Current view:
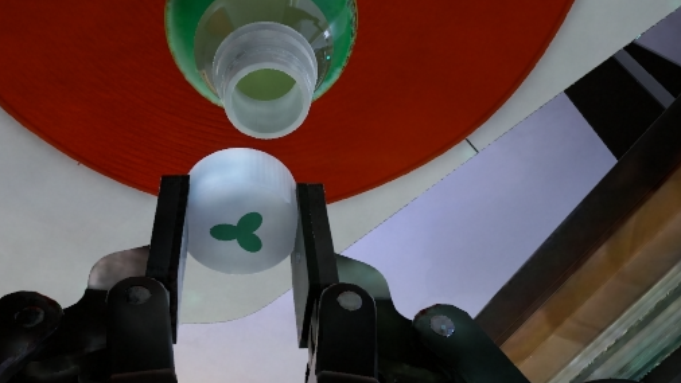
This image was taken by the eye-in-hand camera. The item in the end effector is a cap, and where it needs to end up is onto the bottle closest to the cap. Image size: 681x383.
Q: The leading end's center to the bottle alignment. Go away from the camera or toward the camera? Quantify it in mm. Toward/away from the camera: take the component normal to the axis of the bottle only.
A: toward, 12.0 mm
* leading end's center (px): (240, 194)
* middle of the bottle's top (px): (267, 102)
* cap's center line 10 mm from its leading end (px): (240, 217)
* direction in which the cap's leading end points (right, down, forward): [-0.07, -0.61, 0.79]
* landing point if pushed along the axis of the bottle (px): (240, 138)
